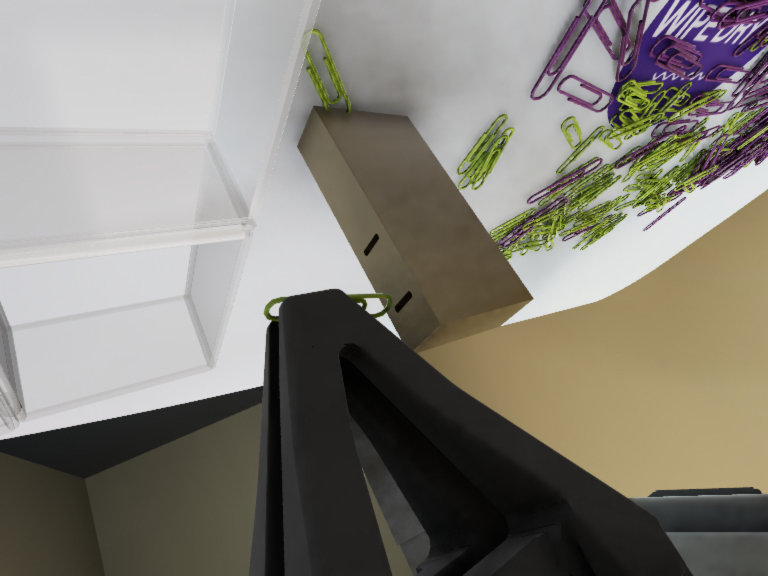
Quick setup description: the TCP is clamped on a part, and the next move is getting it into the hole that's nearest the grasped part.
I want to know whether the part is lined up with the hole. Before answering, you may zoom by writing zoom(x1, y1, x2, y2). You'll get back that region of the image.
zoom(330, 260, 430, 360)
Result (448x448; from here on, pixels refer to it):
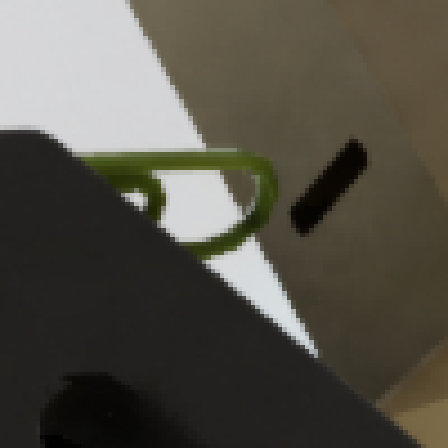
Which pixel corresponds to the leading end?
[272, 202]
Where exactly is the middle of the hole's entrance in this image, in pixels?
[328, 188]
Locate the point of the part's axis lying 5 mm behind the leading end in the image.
[197, 206]
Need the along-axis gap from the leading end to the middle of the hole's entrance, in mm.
4.4 mm
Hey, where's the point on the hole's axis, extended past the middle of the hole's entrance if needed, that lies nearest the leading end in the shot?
[269, 201]
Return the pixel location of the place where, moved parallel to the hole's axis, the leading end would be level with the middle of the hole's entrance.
[330, 189]
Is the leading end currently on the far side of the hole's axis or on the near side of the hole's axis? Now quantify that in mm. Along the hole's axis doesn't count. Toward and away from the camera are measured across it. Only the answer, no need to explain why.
near side, 0.2 mm
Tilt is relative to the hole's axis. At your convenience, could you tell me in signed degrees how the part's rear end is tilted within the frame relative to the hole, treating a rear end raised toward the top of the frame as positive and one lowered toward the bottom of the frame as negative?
+7.5°
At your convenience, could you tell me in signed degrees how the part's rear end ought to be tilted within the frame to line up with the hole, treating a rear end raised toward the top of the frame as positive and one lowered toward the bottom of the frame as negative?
-7.5°
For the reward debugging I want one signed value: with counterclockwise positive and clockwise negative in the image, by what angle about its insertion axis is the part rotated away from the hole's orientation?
19.9°
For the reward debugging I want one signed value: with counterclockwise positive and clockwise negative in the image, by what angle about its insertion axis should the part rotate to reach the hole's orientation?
-19.9°
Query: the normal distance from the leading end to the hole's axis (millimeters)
0.2 mm
